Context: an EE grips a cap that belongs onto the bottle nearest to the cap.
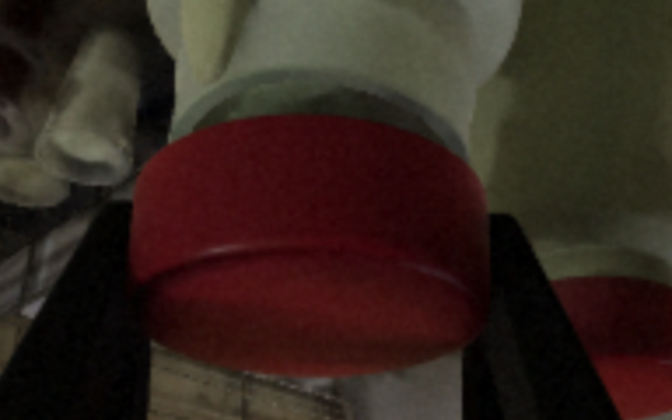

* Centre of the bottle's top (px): (314, 168)
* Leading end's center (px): (312, 212)
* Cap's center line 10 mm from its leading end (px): (310, 296)
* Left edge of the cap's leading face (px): (135, 204)
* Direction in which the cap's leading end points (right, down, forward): [0.00, -0.92, 0.39]
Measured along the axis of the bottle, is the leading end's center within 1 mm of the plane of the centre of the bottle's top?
No
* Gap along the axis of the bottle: 4.6 mm
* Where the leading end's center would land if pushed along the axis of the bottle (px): (316, 177)
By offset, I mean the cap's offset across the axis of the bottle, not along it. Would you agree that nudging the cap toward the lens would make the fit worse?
No
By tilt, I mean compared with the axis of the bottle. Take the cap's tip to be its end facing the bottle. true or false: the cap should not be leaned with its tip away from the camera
false
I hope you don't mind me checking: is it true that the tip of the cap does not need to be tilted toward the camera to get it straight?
Yes
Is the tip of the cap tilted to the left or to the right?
The tip is tilted to the left.
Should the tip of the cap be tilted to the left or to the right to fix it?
The tip should be tilted to the right.
